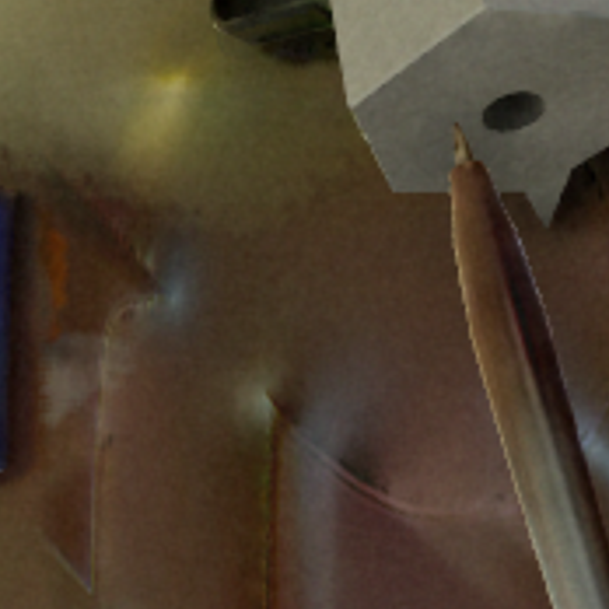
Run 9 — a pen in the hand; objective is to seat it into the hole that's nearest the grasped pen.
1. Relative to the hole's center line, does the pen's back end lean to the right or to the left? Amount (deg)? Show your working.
Leading end at (455, 124)
50 mm back along its center line: (541, 440)
If it were straight, that would be at (539, 439)
The difference has a component of 1.5 px to the right
At about 7.72 px/mm, that's 1.5 / 7.72 = 0.2 mm
Its back end leans asin(0.2 / 50) = 0° that way
So: 0 deg
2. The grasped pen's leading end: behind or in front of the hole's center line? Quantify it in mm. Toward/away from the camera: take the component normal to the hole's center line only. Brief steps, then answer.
Leading end at (455, 124), hole at (513, 112)
Gap along the axis ≈ 2.3 mm
Pushed straight in, it lands at (452, 112)
Its miss has a component of 16.1 px toward the viewer
Scale that way ≈ 3.69 px/mm
Offset = 16.1 / 3.69 = 4.4 mm
So: in front, 4.4 mm
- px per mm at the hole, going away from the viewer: 3.6
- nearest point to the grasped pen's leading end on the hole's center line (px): (517, 123)
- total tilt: 1 deg
